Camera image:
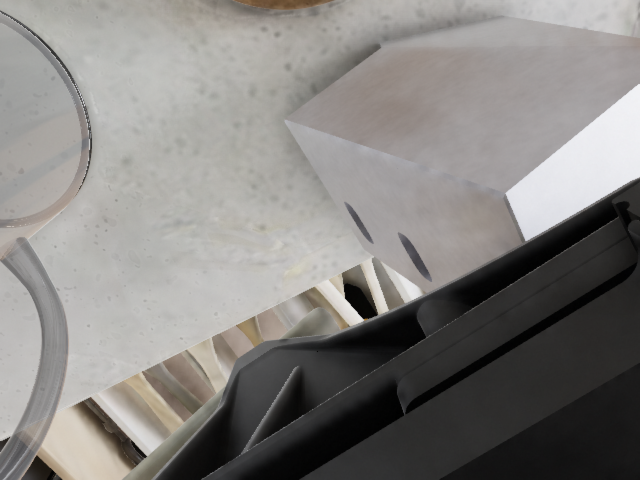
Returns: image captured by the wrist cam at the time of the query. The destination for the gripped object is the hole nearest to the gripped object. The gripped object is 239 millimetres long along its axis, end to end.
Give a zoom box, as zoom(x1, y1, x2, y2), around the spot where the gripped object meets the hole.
zoom(280, 200, 470, 390)
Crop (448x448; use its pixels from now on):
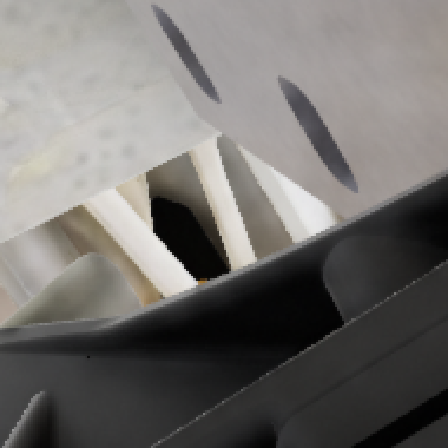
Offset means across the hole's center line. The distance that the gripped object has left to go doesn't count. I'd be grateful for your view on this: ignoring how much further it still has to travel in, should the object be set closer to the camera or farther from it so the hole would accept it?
farther
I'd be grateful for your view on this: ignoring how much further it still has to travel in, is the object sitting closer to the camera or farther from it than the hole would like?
closer
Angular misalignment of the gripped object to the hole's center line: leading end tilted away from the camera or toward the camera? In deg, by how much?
Away, 8 deg
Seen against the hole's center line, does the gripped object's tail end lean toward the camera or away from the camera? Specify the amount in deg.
Toward, 8 deg
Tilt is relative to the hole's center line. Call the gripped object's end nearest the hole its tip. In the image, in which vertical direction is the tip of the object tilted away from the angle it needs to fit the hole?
Up
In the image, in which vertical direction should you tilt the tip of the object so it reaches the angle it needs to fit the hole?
Down
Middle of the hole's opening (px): (318, 135)
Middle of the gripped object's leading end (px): (130, 291)
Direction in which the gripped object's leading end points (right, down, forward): [0.75, -0.61, 0.27]
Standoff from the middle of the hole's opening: 35.4 mm
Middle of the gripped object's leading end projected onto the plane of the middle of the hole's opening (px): (329, 129)
